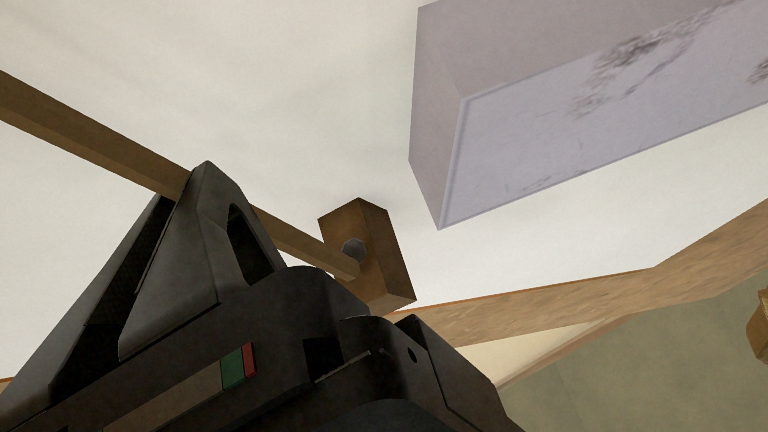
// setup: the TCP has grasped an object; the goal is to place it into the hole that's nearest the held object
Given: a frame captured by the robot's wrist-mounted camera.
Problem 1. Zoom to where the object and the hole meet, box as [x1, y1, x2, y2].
[260, 210, 390, 340]
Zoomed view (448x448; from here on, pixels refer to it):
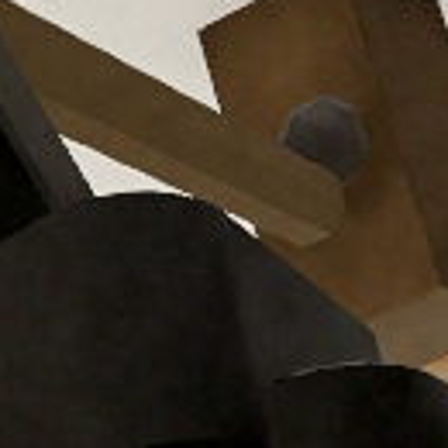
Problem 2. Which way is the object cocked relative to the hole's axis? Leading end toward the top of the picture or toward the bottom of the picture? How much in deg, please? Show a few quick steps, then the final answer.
Leading end at (307, 205)
50 mm back along its center line: (48, 76)
If it were straight, that would be at (18, 125)
The difference has a component of 55.9 px toward the top of the picture
At about 11.28 px/mm, that's 55.9 / 11.28 = 5.0 mm
Its tail end leans asin(5.0 / 50) = 6° that way, so its leading end points toward the bottom of the picture
=> 6° down
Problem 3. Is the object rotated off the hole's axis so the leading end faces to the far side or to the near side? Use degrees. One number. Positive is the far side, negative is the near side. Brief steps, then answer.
If it were straight, the object would be seen about 32° from end-on
It's seen about 31° from end-on
Its tail end leans 32 - 31 = 1° to the near side, so its leading end points to the far side
=> +1
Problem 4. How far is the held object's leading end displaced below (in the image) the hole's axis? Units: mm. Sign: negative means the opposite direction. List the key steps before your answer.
Leading end at (307, 205), hole at (321, 146)
Gap along the axis ≈ 6.2 mm
Pushed straight in, it lands at (336, 213)
Its miss has a component of 59.7 px toward the bottom of the picture
Scale that way ≈ 9.15 px/mm
Offset = 59.7 / 9.15 = 6.5 mm
=> +6.5
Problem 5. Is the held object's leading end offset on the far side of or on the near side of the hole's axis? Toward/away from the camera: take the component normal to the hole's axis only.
Near side
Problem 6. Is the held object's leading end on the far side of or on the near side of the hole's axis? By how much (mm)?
4.4 mm to the near side
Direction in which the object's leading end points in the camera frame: [0.42, 0.30, 0.86]
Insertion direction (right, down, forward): [0.47, 0.21, 0.86]
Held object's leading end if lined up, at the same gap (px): (292, 137)
